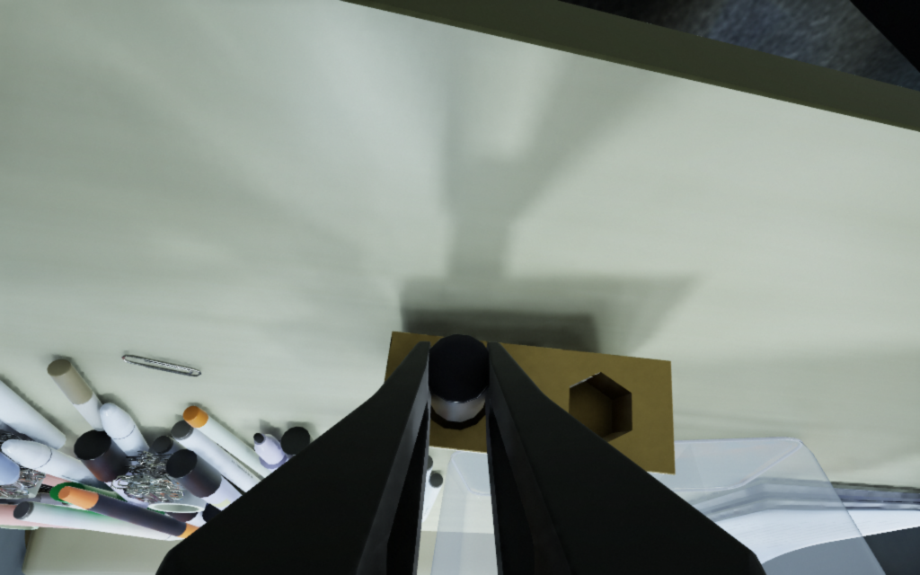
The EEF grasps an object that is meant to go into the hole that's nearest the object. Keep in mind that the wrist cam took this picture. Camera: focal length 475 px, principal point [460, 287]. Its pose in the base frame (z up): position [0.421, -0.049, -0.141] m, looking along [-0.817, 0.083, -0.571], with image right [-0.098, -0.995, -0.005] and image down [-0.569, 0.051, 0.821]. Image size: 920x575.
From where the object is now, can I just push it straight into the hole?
Yes. It's lined up and straight, so guide it straight in.
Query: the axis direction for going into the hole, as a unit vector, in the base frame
[-0.96, 0.10, -0.27]
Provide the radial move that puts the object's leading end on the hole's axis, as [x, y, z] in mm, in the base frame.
[0.0, 0.3, 0.0]
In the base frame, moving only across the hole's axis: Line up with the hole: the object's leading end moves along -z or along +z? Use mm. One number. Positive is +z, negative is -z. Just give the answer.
0.0
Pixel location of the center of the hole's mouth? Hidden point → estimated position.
[456, 392]
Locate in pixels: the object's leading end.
[457, 391]
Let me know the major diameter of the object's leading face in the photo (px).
60 px
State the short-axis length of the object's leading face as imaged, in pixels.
58 px
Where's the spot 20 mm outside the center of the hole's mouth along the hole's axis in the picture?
[456, 383]
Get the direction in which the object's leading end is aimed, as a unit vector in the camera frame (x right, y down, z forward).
[-0.01, 0.33, 0.94]
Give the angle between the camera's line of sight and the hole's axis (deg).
7 degrees
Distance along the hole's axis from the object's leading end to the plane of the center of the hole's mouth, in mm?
Unclear when looking along the axis: probably 0 to 13 mm. A side view would settle it.
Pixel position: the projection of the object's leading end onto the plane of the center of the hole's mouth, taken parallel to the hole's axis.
[457, 391]
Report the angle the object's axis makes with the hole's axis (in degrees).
1 degree
